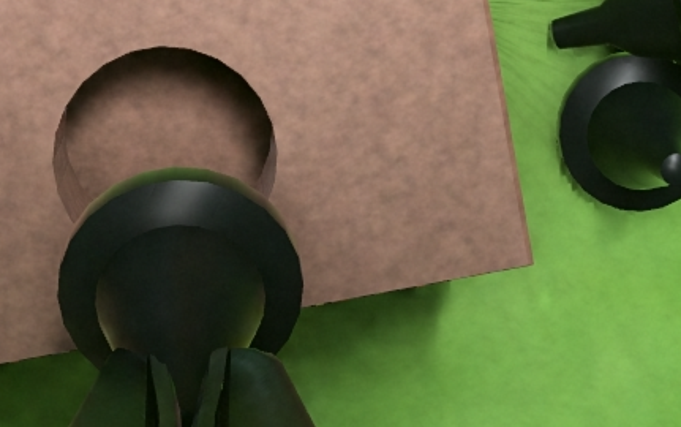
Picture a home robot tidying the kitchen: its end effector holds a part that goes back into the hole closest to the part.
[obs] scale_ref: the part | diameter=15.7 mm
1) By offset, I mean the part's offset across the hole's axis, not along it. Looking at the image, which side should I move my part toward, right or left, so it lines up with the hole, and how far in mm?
Left, 1.7 mm

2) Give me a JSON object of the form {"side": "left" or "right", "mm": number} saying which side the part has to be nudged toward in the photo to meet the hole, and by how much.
{"side": "left", "mm": 1.7}

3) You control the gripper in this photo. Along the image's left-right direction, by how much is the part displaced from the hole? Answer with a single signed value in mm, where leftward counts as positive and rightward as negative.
-1.7 mm

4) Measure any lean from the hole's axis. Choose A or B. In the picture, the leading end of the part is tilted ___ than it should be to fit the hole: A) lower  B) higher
B

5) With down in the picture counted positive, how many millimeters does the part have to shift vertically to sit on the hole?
-1.8 mm

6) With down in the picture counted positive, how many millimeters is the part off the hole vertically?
1.8 mm
